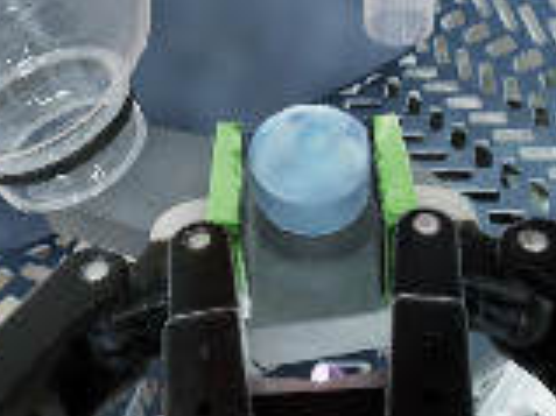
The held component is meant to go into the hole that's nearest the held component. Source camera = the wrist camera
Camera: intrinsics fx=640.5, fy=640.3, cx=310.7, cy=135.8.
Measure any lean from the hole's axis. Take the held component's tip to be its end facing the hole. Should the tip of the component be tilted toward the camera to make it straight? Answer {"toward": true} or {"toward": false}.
{"toward": true}
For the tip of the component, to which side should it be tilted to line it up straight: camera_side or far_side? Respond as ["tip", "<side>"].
["tip", "camera_side"]
